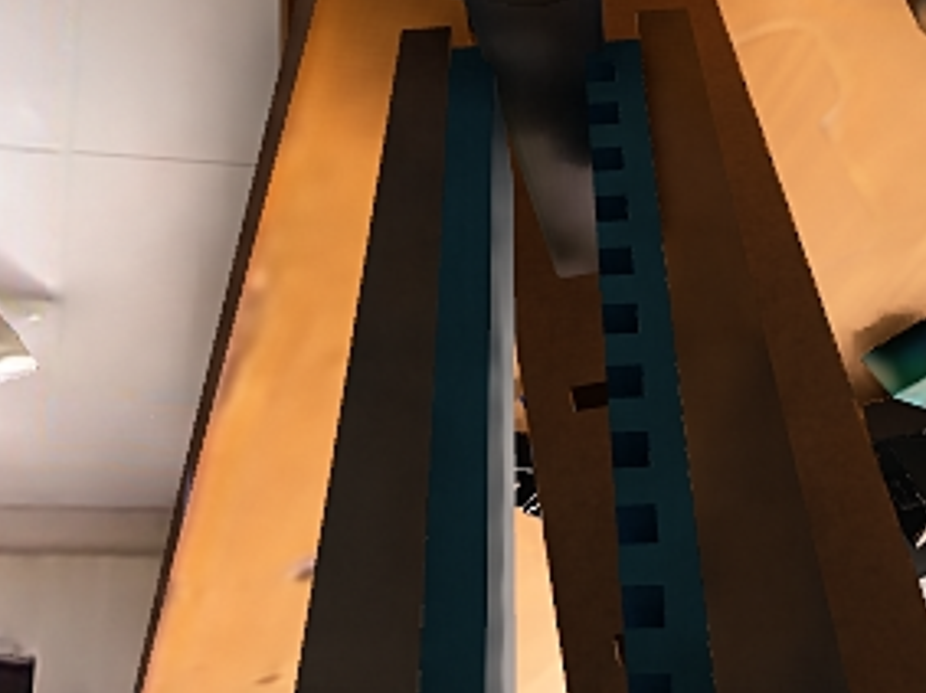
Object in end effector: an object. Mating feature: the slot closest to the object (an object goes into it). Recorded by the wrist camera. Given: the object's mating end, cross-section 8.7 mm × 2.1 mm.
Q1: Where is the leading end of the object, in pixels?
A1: (585, 268)
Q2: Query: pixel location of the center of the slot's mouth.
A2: (615, 391)
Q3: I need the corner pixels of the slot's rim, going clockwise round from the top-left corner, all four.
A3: (569, 387), (657, 371), (663, 395), (573, 411)
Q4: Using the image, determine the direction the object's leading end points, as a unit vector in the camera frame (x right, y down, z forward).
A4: [0.16, 0.61, 0.78]
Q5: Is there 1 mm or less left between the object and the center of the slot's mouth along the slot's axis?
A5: no
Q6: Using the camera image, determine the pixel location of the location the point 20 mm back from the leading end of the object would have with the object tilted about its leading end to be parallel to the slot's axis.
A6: (559, 133)
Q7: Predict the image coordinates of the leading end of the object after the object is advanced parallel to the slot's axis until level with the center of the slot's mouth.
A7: (607, 384)
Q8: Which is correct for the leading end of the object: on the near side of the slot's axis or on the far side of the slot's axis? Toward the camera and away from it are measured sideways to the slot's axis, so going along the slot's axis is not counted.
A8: far side
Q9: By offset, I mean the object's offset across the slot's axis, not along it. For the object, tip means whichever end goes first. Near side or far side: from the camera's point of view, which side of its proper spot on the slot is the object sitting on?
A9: Far side
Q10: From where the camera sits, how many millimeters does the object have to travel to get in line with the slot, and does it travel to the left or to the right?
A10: 0.7 mm, to the right
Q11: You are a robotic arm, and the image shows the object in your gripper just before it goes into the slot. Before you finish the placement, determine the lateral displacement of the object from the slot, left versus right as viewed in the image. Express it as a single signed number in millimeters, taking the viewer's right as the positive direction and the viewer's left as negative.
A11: -0.7 mm
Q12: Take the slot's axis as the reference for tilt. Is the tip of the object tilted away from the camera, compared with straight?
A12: Yes
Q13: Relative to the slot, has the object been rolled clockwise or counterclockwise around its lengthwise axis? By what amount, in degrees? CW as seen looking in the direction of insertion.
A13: 7° clockwise
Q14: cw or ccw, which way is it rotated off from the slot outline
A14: cw
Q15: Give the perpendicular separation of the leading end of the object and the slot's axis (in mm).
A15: 1.2
